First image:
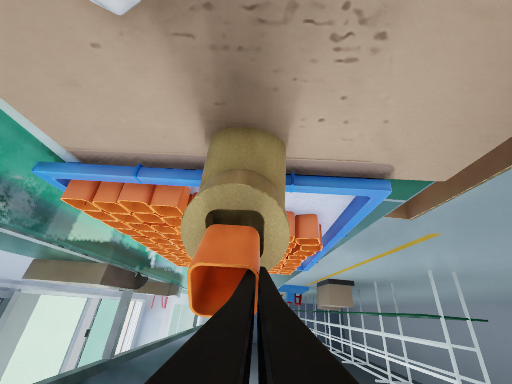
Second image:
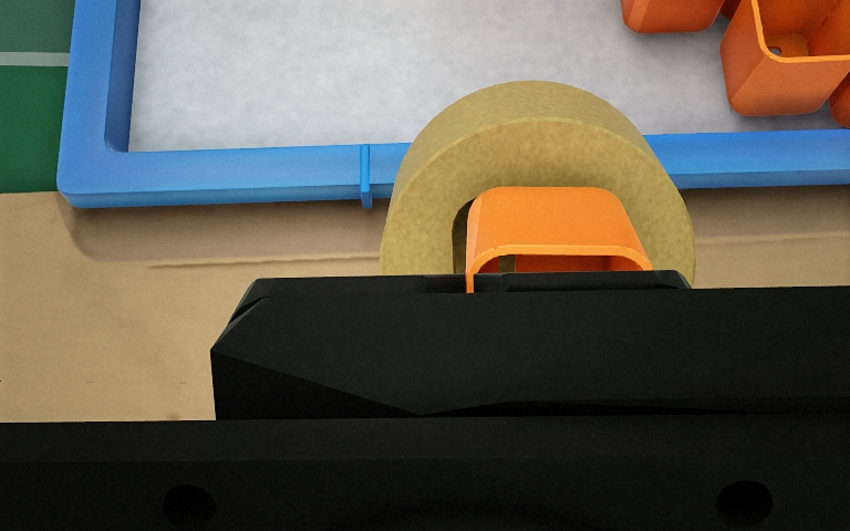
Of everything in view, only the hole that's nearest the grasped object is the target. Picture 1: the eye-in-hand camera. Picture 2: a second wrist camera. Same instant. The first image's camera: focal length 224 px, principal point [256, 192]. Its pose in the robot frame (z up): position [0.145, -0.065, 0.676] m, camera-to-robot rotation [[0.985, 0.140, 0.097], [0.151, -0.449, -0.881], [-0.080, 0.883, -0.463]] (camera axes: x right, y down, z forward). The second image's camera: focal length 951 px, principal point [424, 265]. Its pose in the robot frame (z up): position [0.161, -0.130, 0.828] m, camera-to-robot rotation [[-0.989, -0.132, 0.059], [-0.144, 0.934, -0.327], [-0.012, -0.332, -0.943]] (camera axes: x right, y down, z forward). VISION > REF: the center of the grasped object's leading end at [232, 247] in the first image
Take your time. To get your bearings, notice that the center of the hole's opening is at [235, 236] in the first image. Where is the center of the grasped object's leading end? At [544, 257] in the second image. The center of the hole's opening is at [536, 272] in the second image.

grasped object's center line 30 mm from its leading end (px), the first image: [224, 284]
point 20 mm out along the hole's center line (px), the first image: [230, 256]
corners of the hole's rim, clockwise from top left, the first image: [204, 208], [264, 210], [263, 261], [207, 259]
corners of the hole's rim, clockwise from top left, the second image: [450, 196], [623, 190], [617, 344], [456, 347]
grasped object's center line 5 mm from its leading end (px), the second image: [545, 266]
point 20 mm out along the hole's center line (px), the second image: [543, 313]
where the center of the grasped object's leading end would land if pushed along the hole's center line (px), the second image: [542, 249]
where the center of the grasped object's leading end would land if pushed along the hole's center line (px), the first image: [233, 243]
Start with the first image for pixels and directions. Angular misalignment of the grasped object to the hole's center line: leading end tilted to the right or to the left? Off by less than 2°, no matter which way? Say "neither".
neither
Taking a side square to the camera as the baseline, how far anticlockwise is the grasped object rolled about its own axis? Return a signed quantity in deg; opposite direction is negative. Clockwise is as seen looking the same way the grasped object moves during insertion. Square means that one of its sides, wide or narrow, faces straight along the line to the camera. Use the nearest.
8
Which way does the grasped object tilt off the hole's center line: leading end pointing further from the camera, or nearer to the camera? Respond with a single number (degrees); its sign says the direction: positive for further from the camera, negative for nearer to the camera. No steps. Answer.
-1
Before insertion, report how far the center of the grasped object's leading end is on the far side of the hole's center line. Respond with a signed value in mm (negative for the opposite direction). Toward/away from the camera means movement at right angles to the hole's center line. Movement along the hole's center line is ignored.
5.2
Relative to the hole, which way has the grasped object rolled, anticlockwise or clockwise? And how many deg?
clockwise, 2°
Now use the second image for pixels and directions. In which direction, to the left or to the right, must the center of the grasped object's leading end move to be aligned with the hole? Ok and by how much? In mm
left, 2.1 mm
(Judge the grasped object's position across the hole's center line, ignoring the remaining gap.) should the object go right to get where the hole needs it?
no
